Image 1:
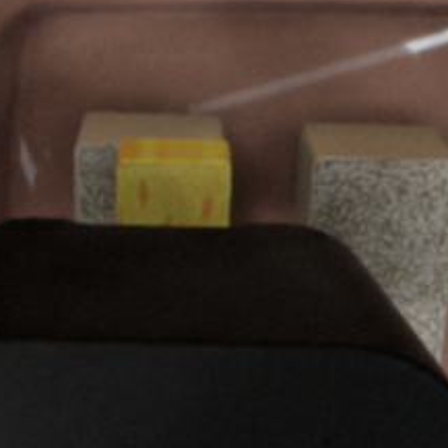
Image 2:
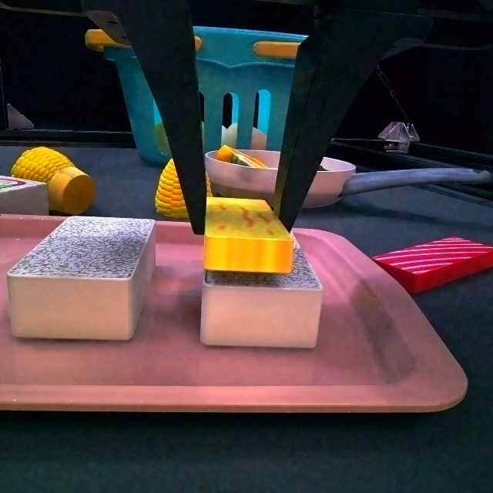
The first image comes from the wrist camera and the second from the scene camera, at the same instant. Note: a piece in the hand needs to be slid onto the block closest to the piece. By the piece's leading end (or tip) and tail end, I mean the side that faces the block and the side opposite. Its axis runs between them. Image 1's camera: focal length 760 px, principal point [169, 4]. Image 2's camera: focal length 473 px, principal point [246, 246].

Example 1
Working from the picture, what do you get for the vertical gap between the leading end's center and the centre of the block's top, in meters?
0.0031 m
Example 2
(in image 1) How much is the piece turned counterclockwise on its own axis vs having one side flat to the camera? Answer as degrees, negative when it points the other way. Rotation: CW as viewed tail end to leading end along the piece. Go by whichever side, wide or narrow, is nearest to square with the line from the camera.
1
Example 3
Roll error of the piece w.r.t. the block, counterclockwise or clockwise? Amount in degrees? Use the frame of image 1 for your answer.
Counterclockwise, 1°
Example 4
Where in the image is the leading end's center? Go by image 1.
[171, 272]
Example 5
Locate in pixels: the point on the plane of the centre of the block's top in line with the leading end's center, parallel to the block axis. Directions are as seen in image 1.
[171, 265]
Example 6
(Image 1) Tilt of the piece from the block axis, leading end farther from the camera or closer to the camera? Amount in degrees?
Closer, 4°
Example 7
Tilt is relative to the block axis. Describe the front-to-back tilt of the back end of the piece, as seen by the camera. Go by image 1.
Leaning away from the camera
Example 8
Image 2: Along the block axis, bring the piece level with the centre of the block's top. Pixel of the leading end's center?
[239, 250]
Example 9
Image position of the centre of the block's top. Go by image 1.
[146, 272]
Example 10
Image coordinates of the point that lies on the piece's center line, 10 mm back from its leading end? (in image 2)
[241, 215]
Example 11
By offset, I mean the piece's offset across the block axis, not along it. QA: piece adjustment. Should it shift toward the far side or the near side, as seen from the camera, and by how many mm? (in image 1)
Far side, 2.4 mm
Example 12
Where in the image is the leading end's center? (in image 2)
[239, 242]
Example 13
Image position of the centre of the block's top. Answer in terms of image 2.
[255, 249]
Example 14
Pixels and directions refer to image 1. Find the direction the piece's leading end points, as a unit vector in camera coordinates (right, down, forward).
[0.02, -0.32, 0.95]
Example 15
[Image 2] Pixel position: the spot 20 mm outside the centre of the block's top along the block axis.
[259, 196]
